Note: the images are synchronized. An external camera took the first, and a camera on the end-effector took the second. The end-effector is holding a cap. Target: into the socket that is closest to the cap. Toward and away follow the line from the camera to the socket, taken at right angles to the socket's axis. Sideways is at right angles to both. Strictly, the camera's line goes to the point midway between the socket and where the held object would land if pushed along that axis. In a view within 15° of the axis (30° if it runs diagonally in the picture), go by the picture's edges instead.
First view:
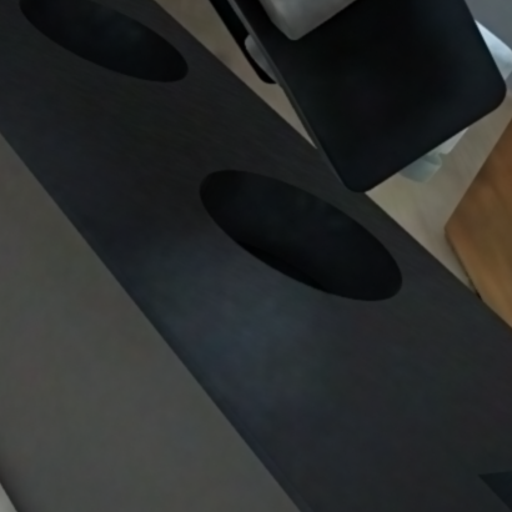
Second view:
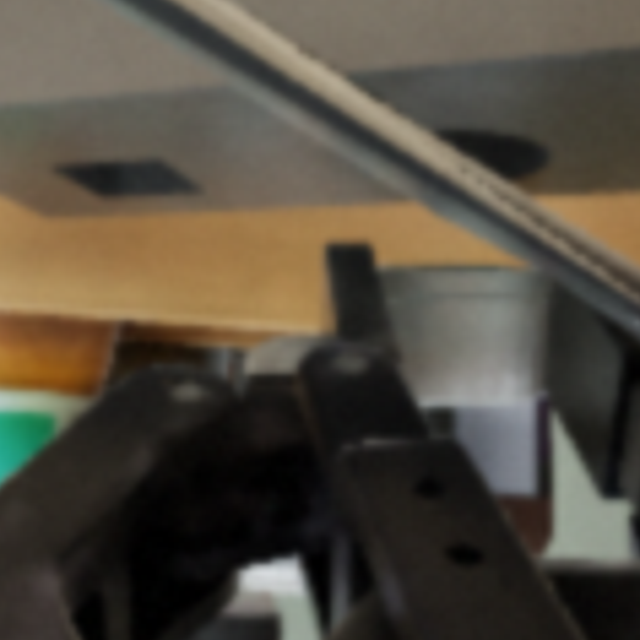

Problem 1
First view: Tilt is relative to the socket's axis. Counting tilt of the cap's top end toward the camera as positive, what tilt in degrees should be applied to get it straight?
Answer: 8.7°
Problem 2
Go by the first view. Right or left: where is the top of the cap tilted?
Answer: right
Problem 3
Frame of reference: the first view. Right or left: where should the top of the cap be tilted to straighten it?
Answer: left
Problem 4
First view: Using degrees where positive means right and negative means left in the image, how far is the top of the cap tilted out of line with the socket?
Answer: 10.2°
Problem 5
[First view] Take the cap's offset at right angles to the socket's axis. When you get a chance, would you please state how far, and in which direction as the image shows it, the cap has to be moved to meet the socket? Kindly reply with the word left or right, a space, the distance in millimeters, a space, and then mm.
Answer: right 3.9 mm
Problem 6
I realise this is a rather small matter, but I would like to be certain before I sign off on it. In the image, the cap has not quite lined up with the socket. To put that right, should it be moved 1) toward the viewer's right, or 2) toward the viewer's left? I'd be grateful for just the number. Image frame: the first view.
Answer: 1
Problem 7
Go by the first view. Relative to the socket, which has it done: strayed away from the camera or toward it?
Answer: toward
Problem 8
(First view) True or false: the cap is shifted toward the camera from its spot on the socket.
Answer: True
